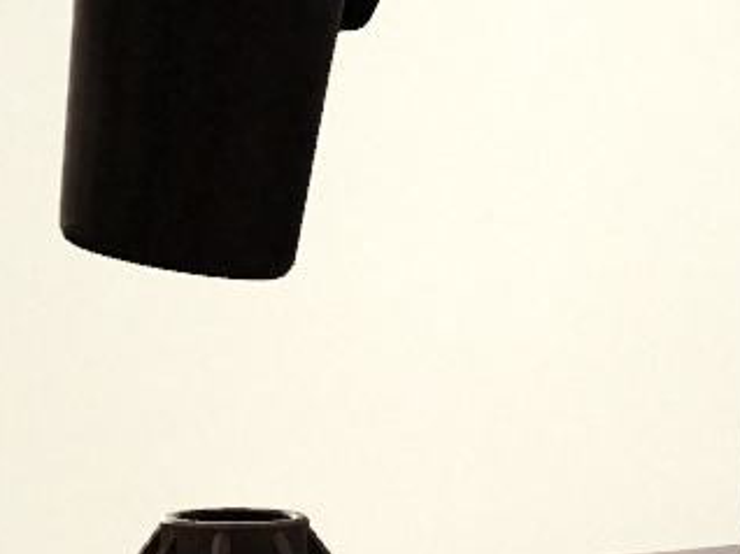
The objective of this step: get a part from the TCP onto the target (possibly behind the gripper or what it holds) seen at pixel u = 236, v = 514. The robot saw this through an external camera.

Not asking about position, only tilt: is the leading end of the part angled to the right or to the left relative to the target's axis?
Left
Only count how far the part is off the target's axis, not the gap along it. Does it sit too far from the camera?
Yes.
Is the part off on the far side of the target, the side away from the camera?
Yes
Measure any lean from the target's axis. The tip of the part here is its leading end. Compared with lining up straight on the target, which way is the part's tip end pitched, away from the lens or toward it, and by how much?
Away from the lens, 10°
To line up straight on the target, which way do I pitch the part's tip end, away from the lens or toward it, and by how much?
Toward the lens, 10°
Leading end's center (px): (176,257)
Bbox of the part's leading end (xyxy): [56, 233, 291, 283]
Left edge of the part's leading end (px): (56,237)
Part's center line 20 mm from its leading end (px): (203,48)
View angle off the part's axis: 83°
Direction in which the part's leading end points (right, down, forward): [-0.20, 0.94, 0.27]
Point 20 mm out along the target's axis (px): (234,308)
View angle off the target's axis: 83°
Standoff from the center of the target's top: 24.9 mm
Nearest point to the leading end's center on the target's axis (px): (233,257)
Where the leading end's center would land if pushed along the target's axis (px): (181,508)
